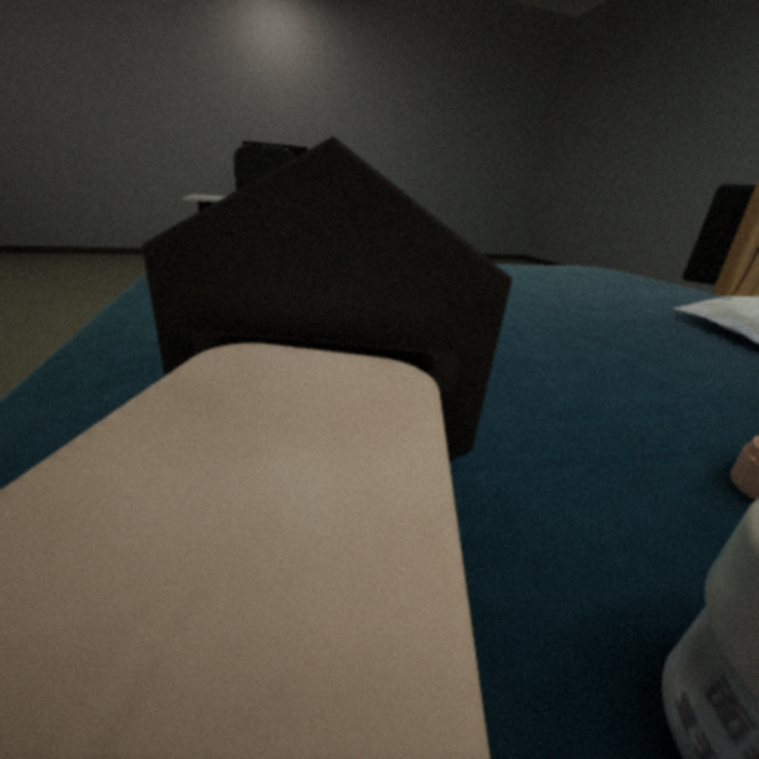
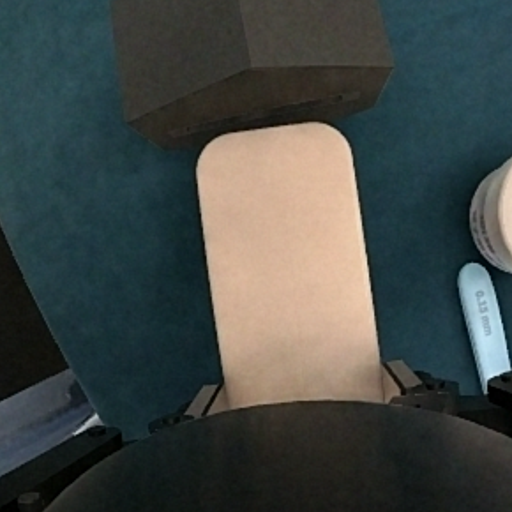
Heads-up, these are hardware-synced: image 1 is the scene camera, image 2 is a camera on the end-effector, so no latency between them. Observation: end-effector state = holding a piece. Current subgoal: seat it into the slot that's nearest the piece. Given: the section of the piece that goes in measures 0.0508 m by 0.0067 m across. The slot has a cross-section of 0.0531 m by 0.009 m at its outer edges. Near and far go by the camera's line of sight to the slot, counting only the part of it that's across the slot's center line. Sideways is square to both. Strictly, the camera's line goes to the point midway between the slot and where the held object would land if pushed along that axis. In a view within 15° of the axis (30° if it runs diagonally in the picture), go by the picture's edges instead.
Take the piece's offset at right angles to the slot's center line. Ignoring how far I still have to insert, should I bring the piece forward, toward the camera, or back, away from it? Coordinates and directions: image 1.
I should bring it back.
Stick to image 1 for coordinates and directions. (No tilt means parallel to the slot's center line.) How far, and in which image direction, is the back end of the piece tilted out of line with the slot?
4° to the left
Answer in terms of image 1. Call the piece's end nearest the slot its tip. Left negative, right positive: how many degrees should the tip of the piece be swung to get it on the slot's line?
-4°
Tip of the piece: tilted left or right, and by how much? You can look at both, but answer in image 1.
Right by 4°
